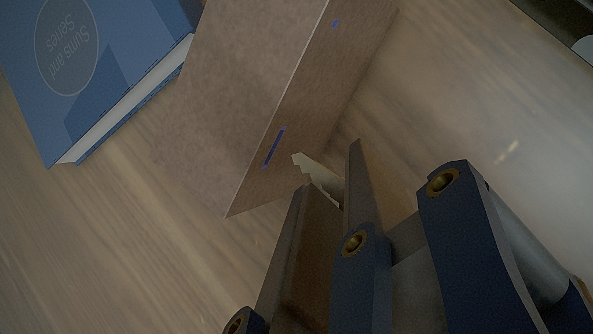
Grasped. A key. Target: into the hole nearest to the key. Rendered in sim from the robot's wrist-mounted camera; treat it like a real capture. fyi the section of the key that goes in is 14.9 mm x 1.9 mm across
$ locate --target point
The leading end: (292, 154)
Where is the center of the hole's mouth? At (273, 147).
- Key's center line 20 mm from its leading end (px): (334, 184)
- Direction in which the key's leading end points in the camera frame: [-0.75, -0.55, 0.37]
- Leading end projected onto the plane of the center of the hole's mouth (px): (273, 141)
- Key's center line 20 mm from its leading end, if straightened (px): (335, 183)
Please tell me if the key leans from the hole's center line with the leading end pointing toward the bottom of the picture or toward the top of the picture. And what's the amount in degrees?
Up, 1°
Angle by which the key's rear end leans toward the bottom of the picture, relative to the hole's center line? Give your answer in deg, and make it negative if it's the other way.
1
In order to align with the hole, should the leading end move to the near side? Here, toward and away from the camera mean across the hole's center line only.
No
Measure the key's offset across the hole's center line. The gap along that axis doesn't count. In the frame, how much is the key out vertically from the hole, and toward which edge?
2.1 mm, toward the top edge
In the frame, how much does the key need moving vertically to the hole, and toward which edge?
2.1 mm, toward the bottom edge
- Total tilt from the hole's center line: 2°
